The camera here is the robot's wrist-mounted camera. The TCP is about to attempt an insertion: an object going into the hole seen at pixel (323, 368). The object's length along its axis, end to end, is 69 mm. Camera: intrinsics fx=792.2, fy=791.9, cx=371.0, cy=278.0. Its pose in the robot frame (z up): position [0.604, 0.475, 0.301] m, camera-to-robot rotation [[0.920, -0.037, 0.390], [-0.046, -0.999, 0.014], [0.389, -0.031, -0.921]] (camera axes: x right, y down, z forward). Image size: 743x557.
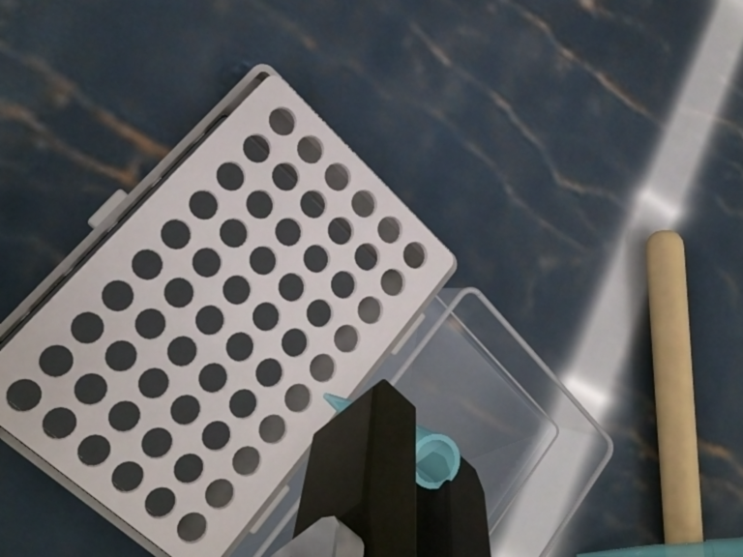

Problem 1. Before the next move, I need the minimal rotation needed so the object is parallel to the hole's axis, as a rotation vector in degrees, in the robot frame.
[-3, 4, 0]
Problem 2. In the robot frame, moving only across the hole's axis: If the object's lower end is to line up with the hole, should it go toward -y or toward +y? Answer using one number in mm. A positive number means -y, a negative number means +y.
-6
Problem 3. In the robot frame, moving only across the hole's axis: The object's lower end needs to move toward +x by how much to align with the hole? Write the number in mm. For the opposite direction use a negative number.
5
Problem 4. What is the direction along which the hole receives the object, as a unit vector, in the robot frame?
[0.00, 0.00, -1.00]
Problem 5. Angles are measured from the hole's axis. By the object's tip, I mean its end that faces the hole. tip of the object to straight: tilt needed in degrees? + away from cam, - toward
-3°
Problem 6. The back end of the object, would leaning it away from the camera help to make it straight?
Yes
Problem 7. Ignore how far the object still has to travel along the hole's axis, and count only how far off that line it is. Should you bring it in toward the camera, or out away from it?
Out away from it
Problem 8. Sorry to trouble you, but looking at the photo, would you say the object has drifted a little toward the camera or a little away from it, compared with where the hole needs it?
toward
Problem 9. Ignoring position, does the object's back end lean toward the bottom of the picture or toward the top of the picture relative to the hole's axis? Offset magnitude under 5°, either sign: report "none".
none
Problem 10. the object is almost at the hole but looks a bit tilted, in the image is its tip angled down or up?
its tip is angled up.
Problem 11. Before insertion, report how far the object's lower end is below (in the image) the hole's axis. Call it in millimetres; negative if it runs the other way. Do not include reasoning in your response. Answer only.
7
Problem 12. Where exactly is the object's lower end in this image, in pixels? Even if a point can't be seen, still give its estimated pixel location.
[326, 396]
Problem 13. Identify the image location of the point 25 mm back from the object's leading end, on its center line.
[356, 413]
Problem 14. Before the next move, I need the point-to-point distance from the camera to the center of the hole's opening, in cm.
21.7 cm
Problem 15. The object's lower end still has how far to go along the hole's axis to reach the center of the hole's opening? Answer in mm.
14 mm
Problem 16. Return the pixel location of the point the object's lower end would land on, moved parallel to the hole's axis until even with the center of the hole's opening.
[308, 390]
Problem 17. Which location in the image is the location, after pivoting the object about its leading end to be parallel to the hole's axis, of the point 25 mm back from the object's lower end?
[363, 407]
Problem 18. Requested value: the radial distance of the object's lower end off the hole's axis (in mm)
7
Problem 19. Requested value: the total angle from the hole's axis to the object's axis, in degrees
5
